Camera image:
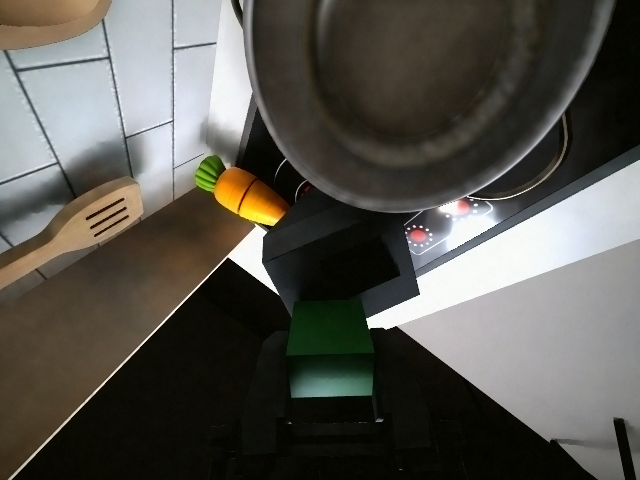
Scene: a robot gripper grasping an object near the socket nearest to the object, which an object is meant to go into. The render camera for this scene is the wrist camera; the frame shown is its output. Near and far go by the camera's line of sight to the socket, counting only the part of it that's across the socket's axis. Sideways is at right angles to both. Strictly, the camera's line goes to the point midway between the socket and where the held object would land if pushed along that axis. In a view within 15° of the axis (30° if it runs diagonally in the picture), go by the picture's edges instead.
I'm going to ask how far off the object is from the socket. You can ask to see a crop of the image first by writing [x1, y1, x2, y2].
[170, 200, 430, 460]
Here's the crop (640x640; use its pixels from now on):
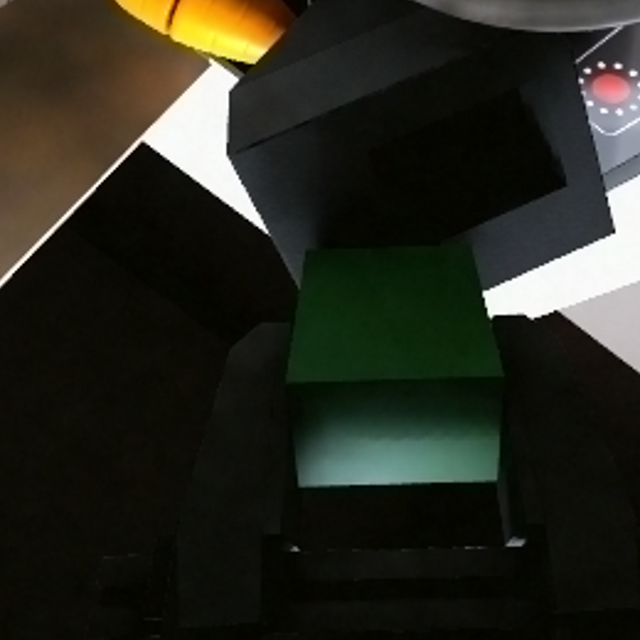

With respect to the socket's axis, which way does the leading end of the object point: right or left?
Right

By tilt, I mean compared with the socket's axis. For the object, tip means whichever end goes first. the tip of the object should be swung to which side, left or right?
left

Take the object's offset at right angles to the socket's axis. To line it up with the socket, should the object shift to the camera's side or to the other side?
the camera's side

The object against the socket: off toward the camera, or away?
away

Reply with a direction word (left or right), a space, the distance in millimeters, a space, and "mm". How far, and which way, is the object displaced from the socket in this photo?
left 30.7 mm

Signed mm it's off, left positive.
30.7 mm

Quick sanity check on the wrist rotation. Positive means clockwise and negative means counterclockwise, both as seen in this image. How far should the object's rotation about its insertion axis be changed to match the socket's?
-18°

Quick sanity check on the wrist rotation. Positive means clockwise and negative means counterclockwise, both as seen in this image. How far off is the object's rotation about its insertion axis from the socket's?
18°
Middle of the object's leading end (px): (389, 293)
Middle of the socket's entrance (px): (473, 169)
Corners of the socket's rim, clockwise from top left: (368, 151), (538, 77), (568, 185), (412, 254)
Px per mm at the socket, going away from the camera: 3.6
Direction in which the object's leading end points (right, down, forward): [0.00, -0.39, 0.92]
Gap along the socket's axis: 7.3 mm
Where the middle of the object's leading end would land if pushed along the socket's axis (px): (382, 273)
